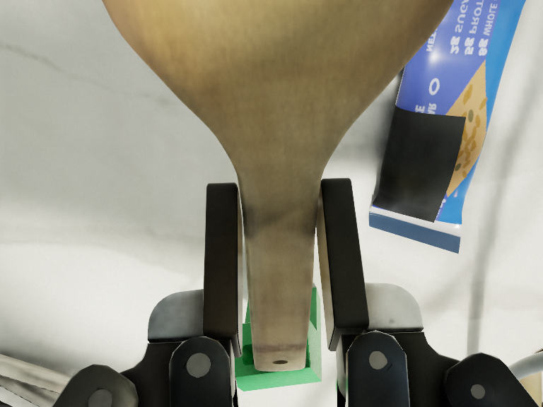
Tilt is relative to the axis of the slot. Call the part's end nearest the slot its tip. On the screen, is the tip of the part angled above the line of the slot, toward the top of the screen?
Yes
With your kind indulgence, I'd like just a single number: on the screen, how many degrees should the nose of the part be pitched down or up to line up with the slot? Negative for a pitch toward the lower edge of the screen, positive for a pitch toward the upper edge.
-2°
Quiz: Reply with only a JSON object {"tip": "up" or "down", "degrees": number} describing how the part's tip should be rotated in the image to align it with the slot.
{"tip": "down", "degrees": 2}
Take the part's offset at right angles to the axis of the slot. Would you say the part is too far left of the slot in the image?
No
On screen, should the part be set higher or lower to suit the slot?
higher
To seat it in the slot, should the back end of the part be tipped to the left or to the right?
left
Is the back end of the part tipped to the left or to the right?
right
